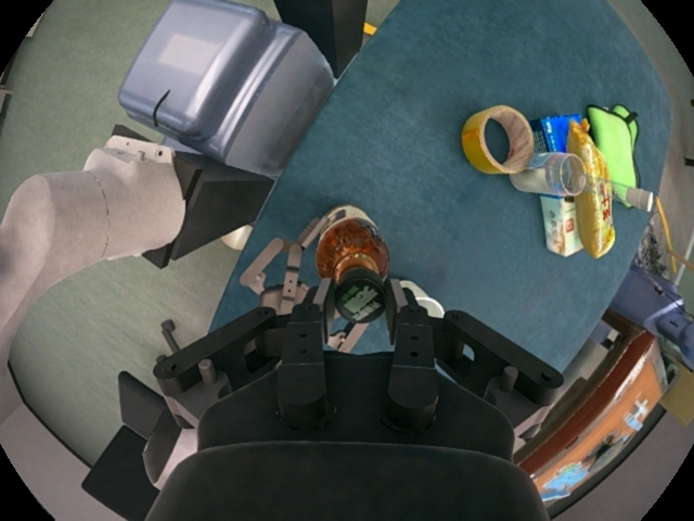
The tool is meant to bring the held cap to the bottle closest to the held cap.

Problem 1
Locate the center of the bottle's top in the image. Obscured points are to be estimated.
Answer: [356, 282]

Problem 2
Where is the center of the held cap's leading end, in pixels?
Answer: [360, 290]

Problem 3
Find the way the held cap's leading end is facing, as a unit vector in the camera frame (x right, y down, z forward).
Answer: [0.06, -0.29, 0.95]

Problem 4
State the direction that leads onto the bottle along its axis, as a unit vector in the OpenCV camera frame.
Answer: [-0.01, -0.28, 0.96]

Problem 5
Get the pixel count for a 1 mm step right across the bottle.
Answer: 1.5

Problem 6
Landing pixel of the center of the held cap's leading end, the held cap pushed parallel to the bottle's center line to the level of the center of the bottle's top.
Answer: [359, 282]
